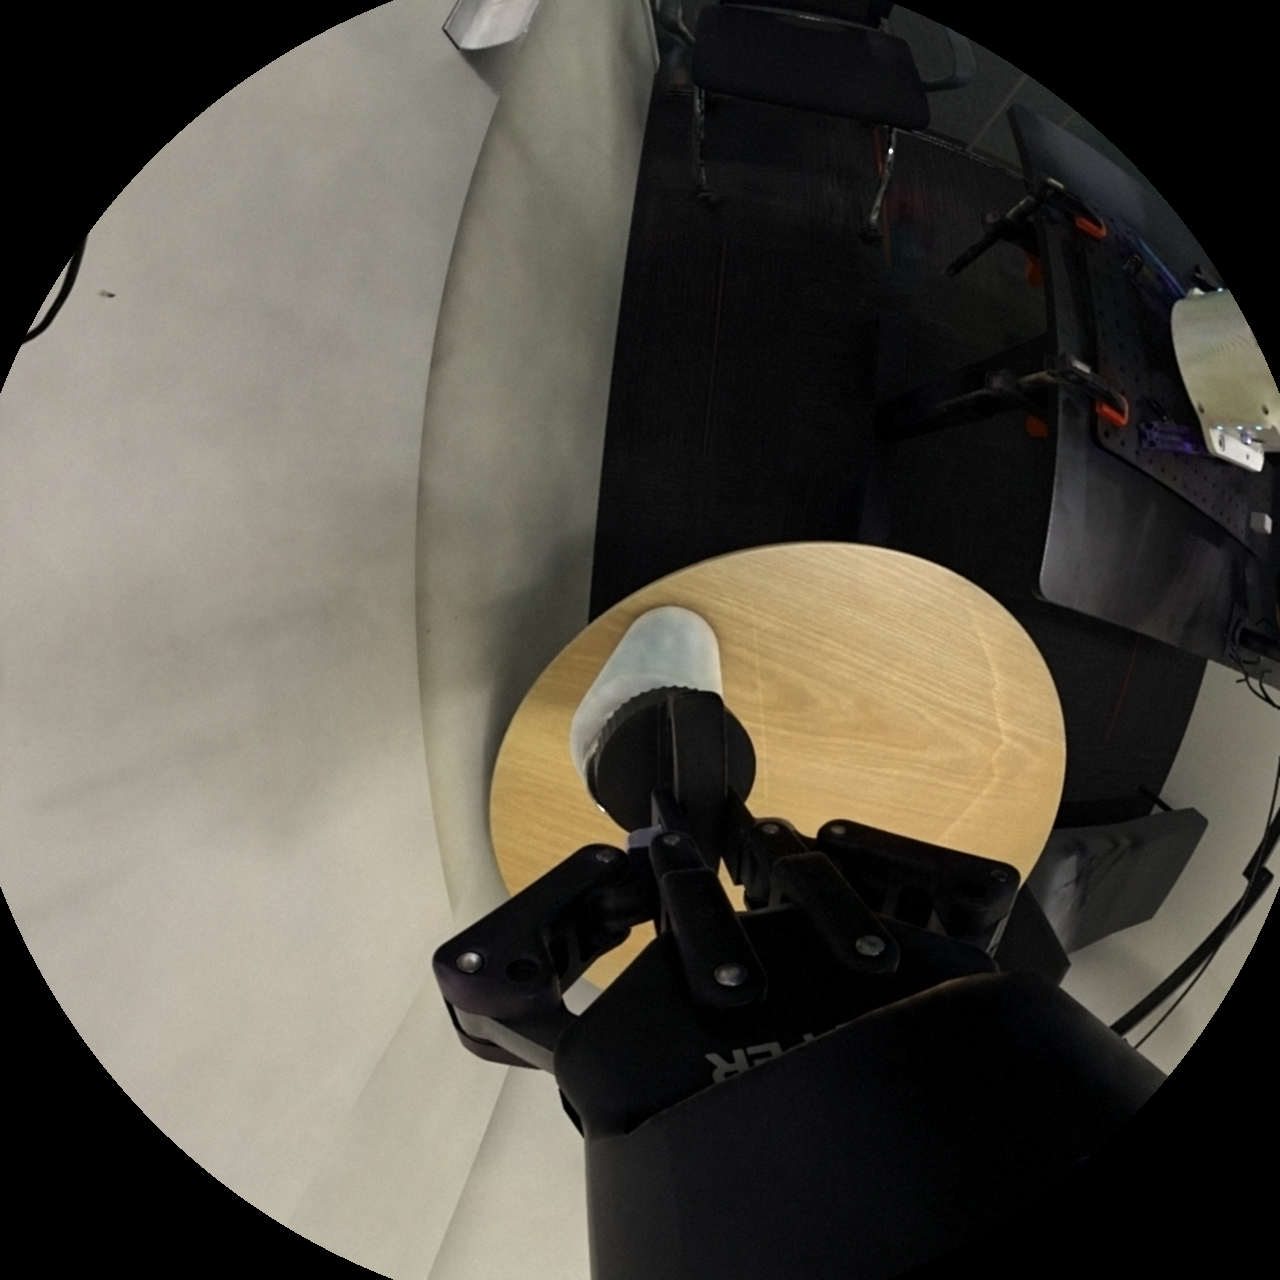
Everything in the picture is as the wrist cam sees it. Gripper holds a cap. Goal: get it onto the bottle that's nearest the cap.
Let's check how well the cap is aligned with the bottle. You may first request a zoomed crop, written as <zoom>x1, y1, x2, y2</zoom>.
<zoom>480, 550, 830, 900</zoom>
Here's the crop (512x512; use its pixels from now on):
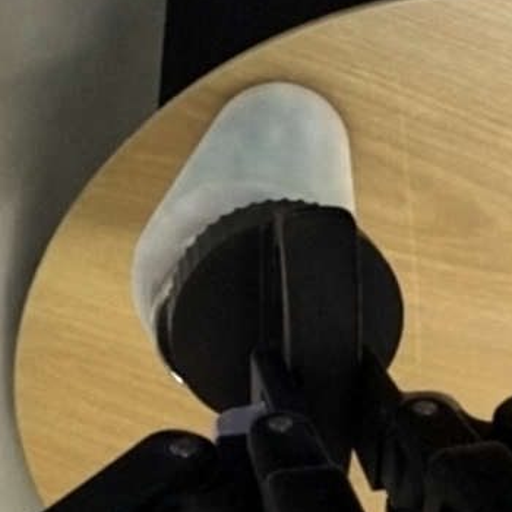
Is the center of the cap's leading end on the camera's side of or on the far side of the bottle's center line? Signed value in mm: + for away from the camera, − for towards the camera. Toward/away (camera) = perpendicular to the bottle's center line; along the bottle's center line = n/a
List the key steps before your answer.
Leading end at [279, 303], bottle at [231, 339]
Gap along the axis ≈ 11.3 mm
Pushed straight on, it lands at [281, 286]
Its miss has a component of 62.0 px towards the camera
Scale that way ≈ 2.56 px/mm
Offset = 62.0 / 2.56 = 24.2 mm
=> -24.2
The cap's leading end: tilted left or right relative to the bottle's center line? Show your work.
Leading end at [279, 303]
50 mm back along its center line: [311, 384]
If it were straight, that would be at [264, 398]
The difference has a component of 42.7 px right
At about 4.03 px/mm, that's 42.7 / 4.03 = 10.6 mm
Its rear end leans asin(10.6 / 50) = 12° that way, so its leading end points left
=> left
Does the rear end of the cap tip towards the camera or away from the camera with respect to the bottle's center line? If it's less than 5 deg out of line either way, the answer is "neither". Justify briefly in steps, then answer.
Leading end at [279, 303]
50 mm back along its center line: [311, 384]
If it were straight, that would be at [264, 398]
The difference has a component of 19.8 px towards the camera
At about 3.21 px/mm, that's 19.8 / 3.21 = 6.2 mm
Its rear end leans asin(6.2 / 50) = 7° that way, so its leading end points away from the camera
=> towards
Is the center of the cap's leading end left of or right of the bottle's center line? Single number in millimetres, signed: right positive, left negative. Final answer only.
12.7
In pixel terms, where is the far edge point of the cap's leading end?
[260, 397]
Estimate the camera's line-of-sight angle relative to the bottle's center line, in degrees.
33 deg
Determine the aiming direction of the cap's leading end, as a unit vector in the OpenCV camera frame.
[-0.10, -0.17, 0.98]
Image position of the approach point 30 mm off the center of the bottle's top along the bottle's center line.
[218, 390]
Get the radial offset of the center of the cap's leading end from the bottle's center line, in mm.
27.3 mm
